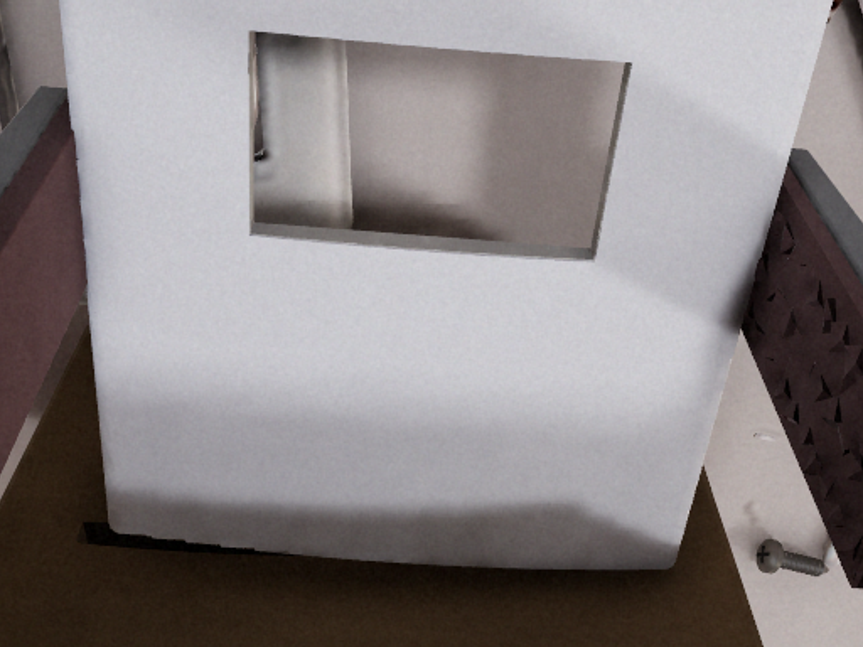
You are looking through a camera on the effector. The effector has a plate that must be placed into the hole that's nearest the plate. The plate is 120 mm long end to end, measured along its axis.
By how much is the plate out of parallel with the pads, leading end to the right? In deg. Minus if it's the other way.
0

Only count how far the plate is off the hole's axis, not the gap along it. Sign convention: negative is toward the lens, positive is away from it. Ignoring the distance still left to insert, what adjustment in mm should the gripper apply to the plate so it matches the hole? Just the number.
7.0

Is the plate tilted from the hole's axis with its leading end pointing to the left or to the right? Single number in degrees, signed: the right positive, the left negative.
-5

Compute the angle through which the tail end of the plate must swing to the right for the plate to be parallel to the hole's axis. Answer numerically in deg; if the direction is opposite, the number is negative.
-5
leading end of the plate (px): [394, 550]
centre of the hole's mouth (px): [349, 538]
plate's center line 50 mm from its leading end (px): [424, 226]
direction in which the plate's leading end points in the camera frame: [-0.08, 0.83, 0.56]
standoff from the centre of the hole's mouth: 0.0036 m
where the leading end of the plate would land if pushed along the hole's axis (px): [394, 569]
